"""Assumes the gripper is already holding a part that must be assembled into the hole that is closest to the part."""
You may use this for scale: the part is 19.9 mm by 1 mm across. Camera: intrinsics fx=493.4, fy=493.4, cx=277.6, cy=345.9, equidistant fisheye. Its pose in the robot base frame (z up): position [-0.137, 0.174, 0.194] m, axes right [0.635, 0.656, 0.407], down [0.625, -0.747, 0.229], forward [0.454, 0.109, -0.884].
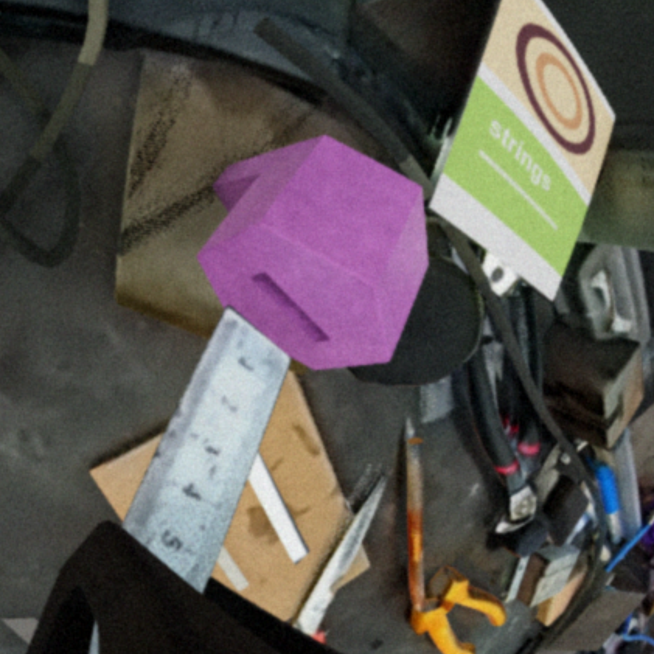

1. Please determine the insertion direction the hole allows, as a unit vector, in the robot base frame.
[0.00, 0.92, -0.39]
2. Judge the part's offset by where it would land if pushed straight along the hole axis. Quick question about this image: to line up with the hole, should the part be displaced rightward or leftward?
It should be displaced rightward.
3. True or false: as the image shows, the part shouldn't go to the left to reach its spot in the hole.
True
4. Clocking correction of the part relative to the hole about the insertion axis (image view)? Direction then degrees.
CW 6 deg
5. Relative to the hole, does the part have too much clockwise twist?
No.
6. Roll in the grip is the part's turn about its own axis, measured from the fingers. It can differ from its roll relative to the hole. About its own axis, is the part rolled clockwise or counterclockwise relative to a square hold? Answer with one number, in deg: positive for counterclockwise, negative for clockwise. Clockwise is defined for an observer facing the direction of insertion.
7
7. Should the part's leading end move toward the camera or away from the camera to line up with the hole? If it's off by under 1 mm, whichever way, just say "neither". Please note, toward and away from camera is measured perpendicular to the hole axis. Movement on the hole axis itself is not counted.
Away
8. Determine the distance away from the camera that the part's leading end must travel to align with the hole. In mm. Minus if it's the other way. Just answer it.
3.3
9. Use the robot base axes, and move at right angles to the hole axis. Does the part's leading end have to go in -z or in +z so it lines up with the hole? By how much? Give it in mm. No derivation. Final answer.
-z, 1.1 mm
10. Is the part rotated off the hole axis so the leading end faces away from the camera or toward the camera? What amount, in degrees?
Away, 11 deg
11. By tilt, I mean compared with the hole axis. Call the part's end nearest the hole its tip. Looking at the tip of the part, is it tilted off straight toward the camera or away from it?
Away
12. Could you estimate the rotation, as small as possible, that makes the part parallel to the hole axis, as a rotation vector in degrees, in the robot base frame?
[13, 0, 0]
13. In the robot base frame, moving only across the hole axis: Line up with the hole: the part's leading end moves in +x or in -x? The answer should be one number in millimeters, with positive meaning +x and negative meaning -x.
4.7
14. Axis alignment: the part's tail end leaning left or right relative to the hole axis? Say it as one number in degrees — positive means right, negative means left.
6
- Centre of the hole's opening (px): [291, 309]
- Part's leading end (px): [261, 330]
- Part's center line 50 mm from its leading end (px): [172, 538]
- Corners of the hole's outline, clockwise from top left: [249, 277], [264, 271], [331, 340], [315, 342]
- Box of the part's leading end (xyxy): [227, 304, 292, 356]
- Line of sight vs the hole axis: 59 deg
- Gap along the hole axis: 10.9 mm
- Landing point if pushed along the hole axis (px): [282, 295]
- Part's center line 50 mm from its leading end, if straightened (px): [143, 529]
